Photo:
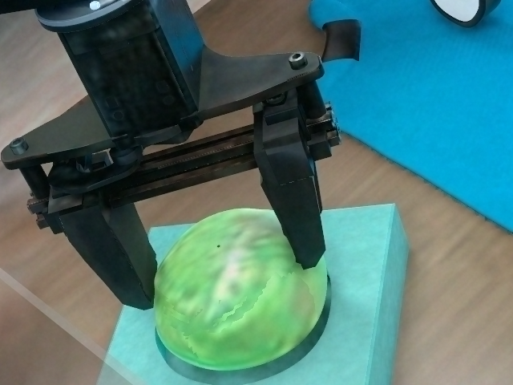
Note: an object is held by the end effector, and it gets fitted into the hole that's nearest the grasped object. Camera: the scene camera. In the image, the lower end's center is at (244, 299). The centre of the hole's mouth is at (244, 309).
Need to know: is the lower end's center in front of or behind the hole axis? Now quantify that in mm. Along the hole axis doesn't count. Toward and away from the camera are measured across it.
3 mm in front
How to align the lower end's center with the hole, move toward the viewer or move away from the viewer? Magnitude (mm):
3 mm away
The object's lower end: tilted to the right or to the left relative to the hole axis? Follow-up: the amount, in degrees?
1 degree right
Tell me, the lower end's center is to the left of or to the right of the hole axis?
Right
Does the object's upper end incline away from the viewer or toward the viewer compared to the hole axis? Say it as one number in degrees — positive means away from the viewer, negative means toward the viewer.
0
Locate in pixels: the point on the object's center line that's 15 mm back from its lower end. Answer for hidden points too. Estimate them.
(229, 270)
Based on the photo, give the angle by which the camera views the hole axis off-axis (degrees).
46
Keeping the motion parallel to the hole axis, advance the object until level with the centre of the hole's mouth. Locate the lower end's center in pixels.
(250, 313)
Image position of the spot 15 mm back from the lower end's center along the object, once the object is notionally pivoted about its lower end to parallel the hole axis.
(230, 270)
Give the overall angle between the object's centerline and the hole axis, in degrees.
1
